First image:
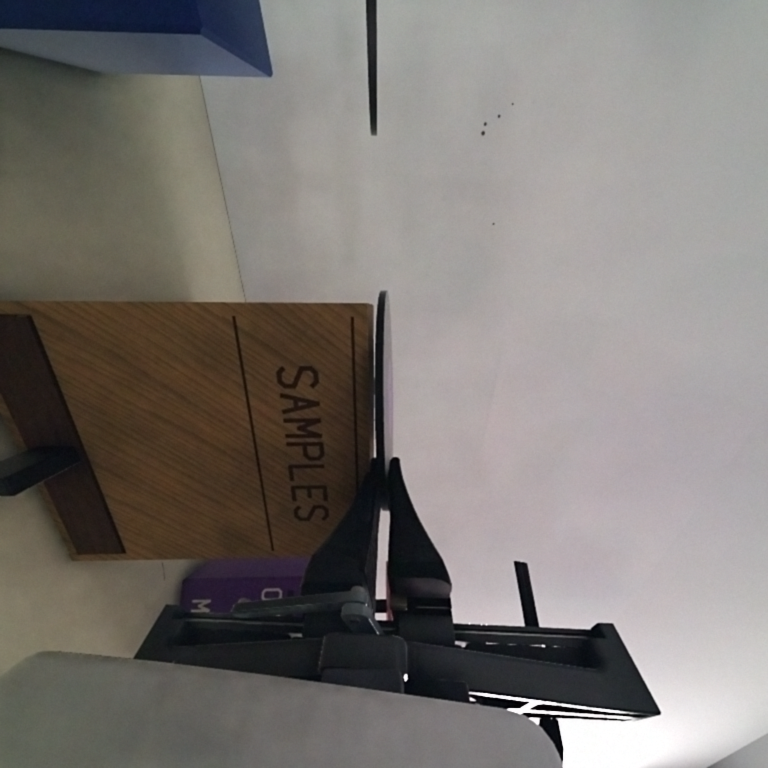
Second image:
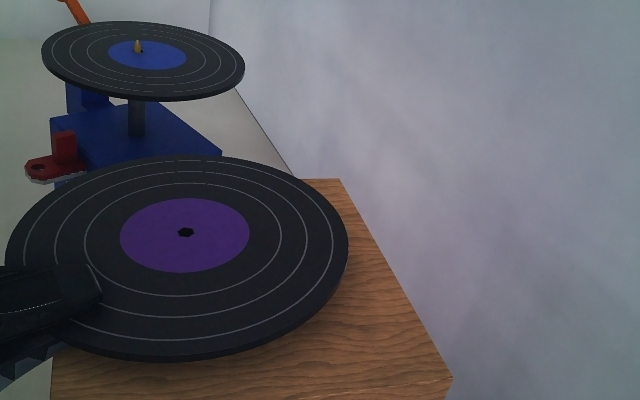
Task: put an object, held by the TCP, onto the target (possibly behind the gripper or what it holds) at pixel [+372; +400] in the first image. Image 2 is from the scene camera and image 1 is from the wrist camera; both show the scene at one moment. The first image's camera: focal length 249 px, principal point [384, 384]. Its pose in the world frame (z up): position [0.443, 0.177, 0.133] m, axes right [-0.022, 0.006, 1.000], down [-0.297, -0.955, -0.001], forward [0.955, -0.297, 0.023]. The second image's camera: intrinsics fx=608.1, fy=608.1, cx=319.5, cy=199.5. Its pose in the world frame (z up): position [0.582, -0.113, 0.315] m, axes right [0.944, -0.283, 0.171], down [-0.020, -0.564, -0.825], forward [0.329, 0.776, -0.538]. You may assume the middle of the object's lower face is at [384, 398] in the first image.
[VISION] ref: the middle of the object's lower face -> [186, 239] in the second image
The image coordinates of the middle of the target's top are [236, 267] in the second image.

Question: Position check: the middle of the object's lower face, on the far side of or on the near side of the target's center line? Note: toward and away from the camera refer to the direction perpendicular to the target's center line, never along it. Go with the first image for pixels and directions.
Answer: Near side
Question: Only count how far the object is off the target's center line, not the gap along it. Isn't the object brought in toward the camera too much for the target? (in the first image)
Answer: Yes
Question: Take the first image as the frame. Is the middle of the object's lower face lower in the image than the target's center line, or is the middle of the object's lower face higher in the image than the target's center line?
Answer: Higher
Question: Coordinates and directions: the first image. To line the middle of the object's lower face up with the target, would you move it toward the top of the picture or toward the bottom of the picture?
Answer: Down
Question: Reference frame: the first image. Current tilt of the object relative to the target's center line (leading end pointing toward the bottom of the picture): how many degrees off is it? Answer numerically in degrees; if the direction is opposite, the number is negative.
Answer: 0
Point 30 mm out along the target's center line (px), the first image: [408, 400]
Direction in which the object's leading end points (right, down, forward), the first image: [-1.00, 0.01, 0.06]
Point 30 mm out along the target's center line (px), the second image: [243, 215]
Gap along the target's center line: 10 mm
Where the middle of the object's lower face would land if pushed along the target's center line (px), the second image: [185, 255]
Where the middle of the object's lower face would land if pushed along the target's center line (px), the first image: [371, 398]
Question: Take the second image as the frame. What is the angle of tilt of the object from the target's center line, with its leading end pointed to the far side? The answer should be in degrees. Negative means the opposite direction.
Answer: -1
